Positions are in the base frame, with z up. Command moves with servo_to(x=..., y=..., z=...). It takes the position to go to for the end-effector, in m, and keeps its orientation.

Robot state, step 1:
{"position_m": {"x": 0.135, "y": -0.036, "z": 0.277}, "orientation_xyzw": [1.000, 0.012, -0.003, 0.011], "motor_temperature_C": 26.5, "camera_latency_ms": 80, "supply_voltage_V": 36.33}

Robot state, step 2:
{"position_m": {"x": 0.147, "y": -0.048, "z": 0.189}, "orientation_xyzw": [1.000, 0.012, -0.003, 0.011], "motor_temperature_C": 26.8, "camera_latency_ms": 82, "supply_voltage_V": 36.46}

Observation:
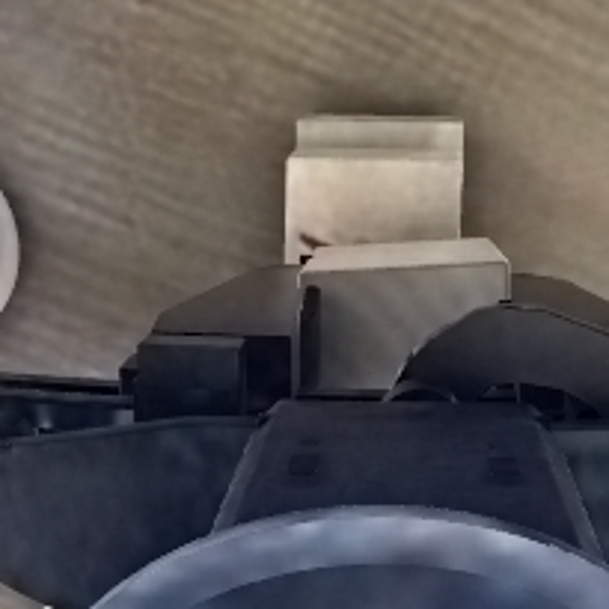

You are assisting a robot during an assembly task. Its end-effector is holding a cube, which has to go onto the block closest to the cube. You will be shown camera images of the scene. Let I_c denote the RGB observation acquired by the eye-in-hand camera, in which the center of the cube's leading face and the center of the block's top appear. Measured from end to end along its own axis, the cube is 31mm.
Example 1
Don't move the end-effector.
servo_to(x=0.147, y=-0.048, z=0.189)
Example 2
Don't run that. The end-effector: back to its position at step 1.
servo_to(x=0.135, y=-0.036, z=0.277)
